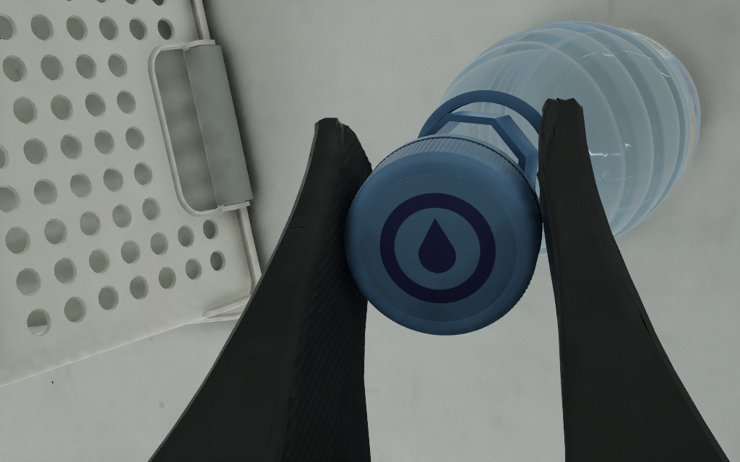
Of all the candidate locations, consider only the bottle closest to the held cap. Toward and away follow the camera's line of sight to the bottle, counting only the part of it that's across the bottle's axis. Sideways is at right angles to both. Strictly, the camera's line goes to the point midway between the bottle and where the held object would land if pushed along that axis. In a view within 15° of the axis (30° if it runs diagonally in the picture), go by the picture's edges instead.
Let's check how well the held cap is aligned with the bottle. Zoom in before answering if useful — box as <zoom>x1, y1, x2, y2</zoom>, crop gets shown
<zoom>340, 0, 720, 380</zoom>
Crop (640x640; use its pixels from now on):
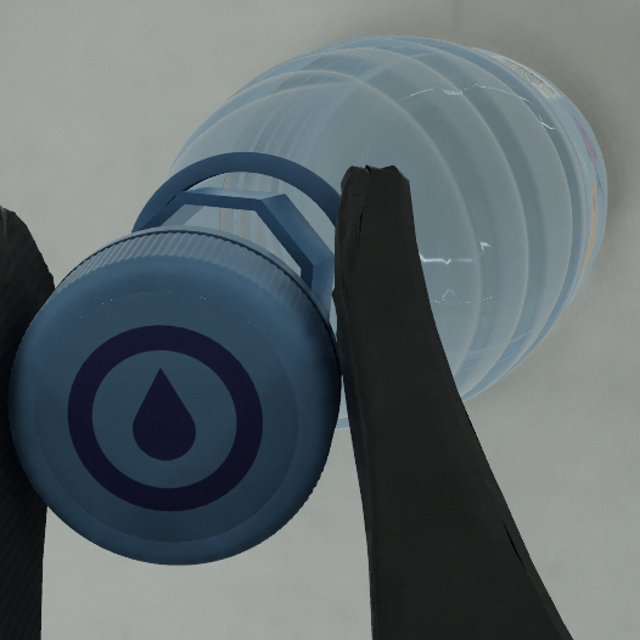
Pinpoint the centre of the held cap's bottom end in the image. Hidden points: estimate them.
(183, 377)
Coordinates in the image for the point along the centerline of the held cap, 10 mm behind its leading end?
(169, 408)
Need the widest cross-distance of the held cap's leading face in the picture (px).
311
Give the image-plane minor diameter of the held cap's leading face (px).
291
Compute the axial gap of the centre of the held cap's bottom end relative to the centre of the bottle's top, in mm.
25.8
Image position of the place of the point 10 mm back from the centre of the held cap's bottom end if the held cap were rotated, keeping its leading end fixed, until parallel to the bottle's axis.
(146, 396)
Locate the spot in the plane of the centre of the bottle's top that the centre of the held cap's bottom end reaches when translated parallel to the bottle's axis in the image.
(261, 337)
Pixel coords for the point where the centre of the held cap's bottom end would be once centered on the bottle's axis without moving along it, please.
(127, 327)
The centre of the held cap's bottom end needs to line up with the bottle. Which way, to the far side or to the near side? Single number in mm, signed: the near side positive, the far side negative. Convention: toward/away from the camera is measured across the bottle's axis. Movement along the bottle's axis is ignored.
-3.5
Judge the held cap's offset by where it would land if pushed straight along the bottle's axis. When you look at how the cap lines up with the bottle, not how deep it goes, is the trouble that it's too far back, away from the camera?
No
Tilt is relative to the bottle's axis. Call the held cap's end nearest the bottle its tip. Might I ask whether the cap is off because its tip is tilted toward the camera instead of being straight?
No
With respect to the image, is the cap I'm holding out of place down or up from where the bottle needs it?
down
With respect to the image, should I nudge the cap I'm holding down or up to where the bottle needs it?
up
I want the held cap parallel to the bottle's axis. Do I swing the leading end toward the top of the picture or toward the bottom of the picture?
Down
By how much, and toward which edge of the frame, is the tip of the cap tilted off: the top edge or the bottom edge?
11° toward the top edge
